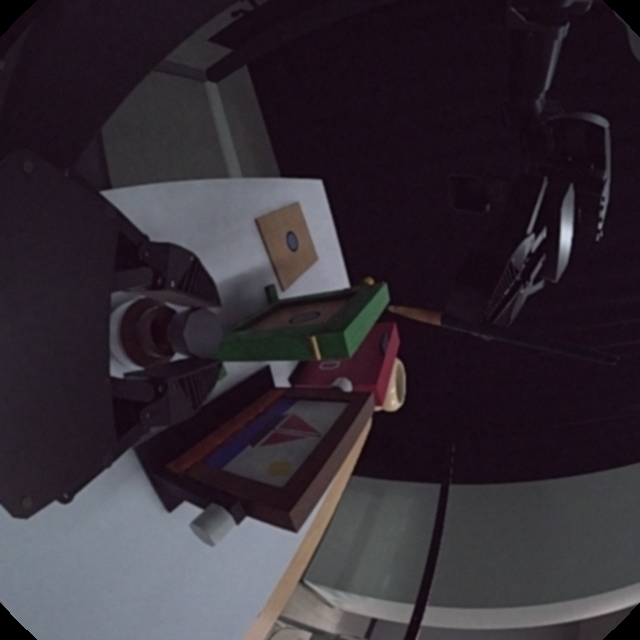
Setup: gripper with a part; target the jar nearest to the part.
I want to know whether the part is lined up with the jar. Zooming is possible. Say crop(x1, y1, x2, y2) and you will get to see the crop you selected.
crop(130, 290, 230, 390)
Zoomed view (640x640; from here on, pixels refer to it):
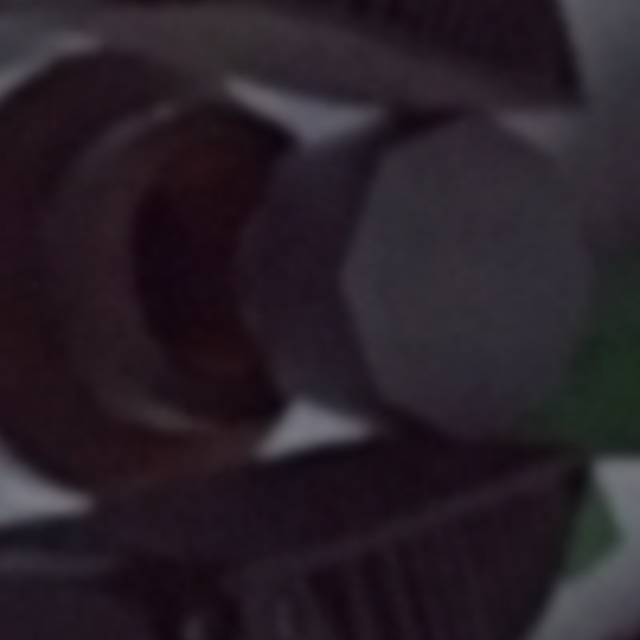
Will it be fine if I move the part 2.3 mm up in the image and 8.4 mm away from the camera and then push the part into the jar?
No. That move goes the wrong way. Tilt the part's rear end 4° up in the image, pivoting on its leading end. Shift the part 2.3 mm up in the image and 8.4 mm towards the camera. Then slide it straight in.
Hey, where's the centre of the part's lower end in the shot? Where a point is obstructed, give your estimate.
[308, 274]
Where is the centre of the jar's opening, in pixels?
[228, 262]
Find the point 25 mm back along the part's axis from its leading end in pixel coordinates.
[449, 276]
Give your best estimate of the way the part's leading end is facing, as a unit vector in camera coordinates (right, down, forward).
[-0.88, 0.03, 0.47]
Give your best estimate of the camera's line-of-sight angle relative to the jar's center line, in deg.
32°
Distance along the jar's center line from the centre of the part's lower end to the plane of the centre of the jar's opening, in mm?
2.6 mm
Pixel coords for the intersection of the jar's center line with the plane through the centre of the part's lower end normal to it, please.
[241, 261]
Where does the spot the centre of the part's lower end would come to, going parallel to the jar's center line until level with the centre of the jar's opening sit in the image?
[294, 276]
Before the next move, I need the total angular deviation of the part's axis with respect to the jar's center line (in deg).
4°
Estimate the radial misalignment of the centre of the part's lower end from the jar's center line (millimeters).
8.7 mm
